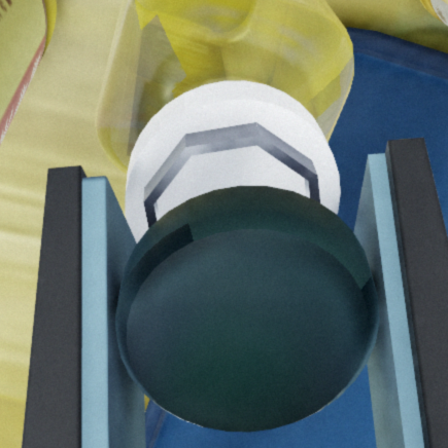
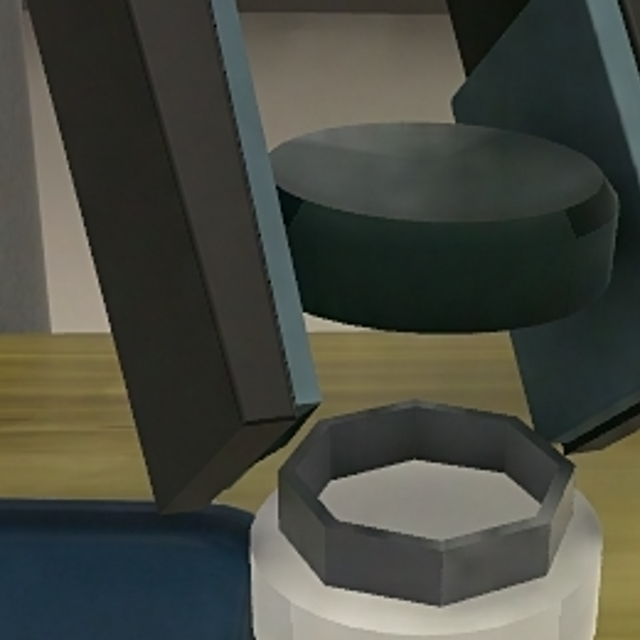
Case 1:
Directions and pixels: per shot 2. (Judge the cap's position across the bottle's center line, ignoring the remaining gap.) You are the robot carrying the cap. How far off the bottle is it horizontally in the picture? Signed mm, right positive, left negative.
-0.7 mm
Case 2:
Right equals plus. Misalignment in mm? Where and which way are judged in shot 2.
-0.7 mm
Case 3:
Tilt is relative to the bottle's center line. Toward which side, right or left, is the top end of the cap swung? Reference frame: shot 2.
right
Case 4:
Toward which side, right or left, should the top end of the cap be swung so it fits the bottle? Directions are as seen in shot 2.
left
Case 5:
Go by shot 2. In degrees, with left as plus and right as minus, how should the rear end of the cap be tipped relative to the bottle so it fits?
+3°
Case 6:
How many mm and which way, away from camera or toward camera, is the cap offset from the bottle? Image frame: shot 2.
1.8 mm away from the camera.
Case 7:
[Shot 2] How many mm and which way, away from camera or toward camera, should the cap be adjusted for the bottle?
1.8 mm toward the camera.
